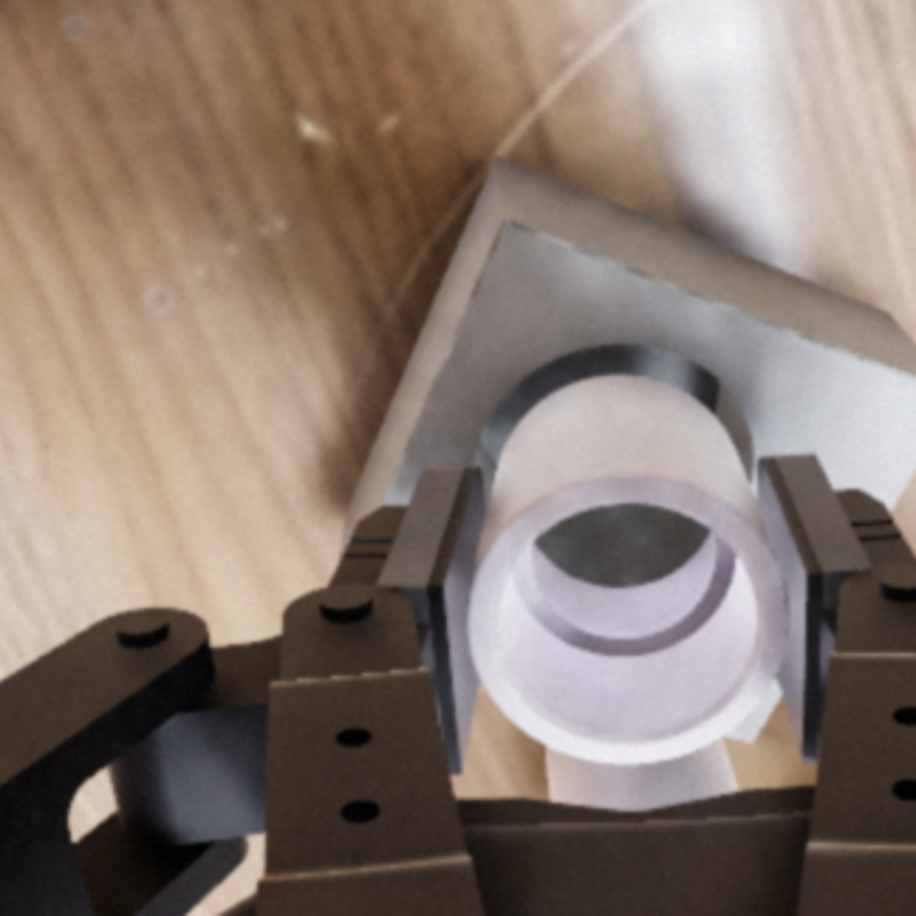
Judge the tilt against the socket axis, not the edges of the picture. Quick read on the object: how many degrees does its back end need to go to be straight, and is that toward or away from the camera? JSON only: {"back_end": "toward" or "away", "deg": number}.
{"back_end": "away", "deg": 12}
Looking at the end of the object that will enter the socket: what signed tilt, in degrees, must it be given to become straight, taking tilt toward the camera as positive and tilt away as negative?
12°
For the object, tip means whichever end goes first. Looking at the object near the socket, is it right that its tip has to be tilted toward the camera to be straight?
Yes
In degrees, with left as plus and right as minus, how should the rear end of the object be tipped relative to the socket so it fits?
-3°
